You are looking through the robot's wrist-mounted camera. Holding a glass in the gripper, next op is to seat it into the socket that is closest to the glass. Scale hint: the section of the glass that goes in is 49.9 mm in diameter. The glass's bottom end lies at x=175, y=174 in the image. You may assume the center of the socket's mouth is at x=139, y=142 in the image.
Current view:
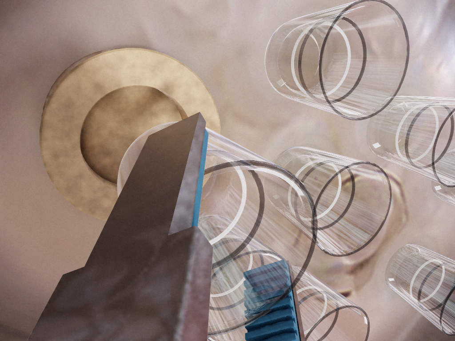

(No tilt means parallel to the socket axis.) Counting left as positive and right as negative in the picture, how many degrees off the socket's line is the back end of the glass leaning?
2°

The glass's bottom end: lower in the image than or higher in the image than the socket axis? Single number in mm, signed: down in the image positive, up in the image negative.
9.7

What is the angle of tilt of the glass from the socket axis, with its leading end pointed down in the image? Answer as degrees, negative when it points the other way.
-5

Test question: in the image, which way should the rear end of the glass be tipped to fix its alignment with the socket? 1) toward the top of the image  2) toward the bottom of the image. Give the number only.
1
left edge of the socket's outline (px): x=80, y=147
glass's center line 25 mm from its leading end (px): x=193, y=201
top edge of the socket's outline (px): x=135, y=85
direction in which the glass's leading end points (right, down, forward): [-0.39, -0.37, 0.85]
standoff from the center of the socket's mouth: 24.6 mm
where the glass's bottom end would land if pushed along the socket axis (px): x=160, y=159
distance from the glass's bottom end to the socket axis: 13.2 mm
